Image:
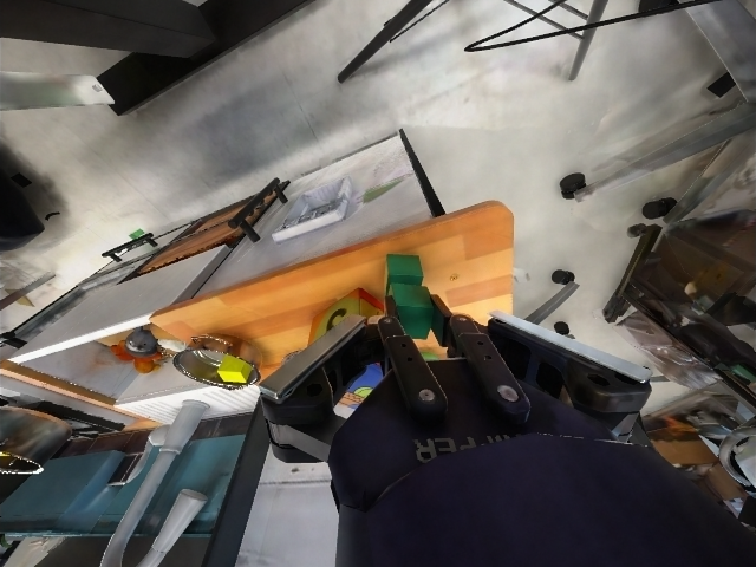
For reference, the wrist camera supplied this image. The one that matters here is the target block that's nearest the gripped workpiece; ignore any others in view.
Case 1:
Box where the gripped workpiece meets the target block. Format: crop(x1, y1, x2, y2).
crop(360, 250, 480, 370)
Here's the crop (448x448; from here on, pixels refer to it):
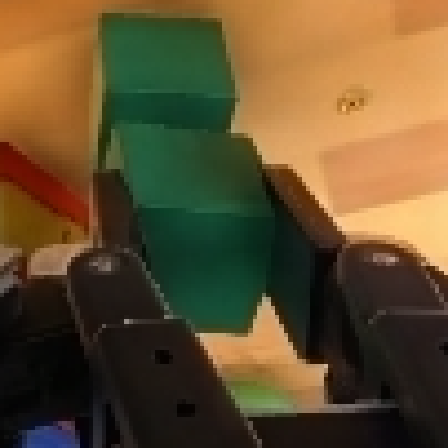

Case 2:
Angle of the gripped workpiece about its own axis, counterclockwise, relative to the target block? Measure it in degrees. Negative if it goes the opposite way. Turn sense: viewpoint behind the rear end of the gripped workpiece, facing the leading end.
-6

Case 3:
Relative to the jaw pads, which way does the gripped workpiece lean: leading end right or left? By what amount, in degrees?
left, 2°

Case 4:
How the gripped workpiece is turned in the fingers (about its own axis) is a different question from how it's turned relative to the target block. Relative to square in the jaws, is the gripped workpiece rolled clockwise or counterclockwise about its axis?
clockwise

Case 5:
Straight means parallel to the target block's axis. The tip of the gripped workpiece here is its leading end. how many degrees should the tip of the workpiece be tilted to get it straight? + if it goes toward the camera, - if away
+10°

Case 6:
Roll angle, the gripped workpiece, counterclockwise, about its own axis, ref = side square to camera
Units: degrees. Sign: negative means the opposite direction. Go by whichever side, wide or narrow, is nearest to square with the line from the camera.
-27

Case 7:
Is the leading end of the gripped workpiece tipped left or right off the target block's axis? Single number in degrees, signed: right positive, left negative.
-6

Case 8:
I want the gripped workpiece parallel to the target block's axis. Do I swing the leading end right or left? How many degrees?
right, 6°

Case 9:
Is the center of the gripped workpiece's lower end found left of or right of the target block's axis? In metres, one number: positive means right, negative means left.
+0.0001

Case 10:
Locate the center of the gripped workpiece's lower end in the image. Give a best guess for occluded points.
(167, 185)

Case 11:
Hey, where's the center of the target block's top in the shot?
(162, 142)

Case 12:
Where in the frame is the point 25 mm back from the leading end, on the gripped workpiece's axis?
(191, 260)

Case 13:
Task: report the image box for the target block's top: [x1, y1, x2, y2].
[91, 89, 240, 190]

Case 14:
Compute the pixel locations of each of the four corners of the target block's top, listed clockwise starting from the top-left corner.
(103, 89), (240, 96), (214, 190), (91, 184)

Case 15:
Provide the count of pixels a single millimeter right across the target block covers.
4.5

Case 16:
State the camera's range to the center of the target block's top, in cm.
19.5 cm

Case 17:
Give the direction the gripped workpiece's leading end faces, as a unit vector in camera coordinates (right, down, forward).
[-0.08, -0.52, 0.85]

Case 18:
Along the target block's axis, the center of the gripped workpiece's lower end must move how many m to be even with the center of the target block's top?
0.0132 m

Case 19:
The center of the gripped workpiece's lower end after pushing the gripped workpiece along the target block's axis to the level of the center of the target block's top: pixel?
(162, 142)
